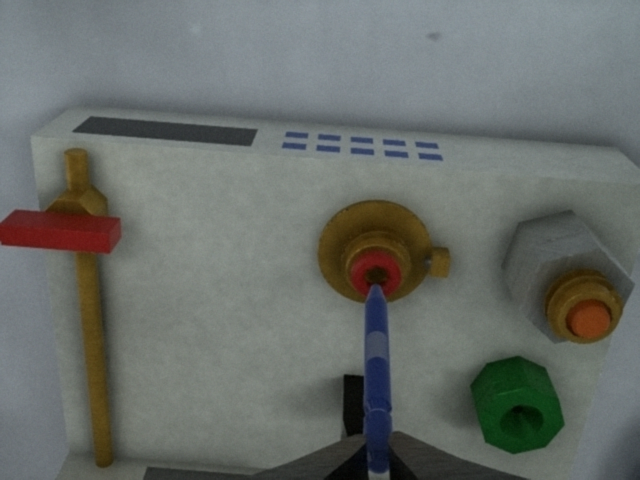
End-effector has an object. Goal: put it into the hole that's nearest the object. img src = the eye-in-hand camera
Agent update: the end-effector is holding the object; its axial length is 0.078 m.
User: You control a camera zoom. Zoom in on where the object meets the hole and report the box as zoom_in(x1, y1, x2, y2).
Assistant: zoom_in(330, 240, 440, 350)
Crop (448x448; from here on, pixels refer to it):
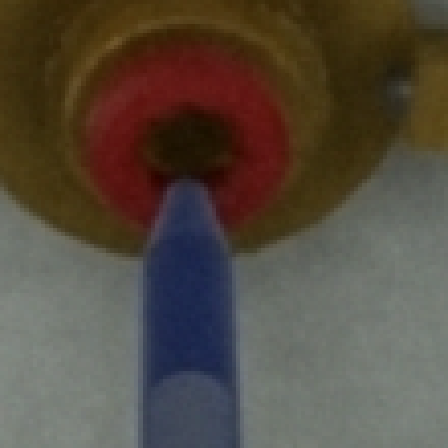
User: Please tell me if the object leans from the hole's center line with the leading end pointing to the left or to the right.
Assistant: Right
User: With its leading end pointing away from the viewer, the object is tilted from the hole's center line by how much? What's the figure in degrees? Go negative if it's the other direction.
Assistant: -5
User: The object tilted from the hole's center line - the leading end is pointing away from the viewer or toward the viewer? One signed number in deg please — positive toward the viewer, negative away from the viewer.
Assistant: 5
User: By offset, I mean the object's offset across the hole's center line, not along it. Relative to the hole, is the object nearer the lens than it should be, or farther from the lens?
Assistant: Nearer
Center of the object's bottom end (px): (186, 195)
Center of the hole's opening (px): (188, 159)
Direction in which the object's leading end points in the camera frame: [0.06, -0.51, 0.86]
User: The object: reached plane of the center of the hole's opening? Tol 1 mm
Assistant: No
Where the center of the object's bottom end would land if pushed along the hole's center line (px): (183, 148)
